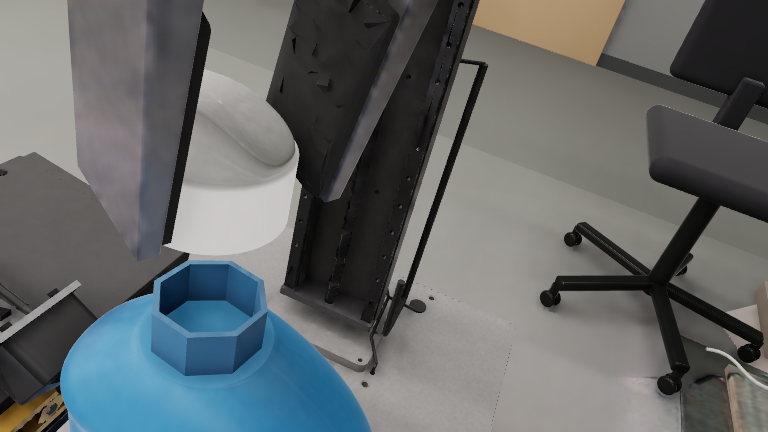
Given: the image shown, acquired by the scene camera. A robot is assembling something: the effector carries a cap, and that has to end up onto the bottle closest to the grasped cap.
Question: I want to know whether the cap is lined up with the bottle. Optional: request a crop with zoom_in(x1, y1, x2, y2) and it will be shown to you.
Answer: zoom_in(60, 22, 470, 432)
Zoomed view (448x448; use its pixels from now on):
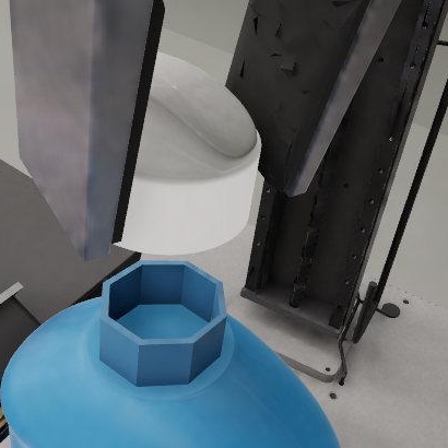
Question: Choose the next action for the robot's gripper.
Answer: Shift the cap 1.2 mm right and 2.8 mm towards the camera. Then guide it straight on.
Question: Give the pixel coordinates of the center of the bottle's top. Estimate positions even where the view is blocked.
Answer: (165, 299)
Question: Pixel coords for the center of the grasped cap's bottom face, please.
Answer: (167, 203)
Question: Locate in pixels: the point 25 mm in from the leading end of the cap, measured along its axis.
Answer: (174, 83)
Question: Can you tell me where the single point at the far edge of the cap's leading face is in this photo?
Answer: (171, 160)
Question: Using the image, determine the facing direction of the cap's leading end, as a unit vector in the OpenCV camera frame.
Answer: [-0.21, 0.81, 0.55]
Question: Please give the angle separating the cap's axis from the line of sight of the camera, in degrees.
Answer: 55°
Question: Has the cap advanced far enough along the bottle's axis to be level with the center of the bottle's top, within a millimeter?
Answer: no
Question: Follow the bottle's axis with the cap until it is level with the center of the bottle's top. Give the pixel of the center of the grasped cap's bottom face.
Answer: (160, 289)
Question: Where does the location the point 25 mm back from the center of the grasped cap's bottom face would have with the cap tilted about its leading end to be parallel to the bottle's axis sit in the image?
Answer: (176, 85)
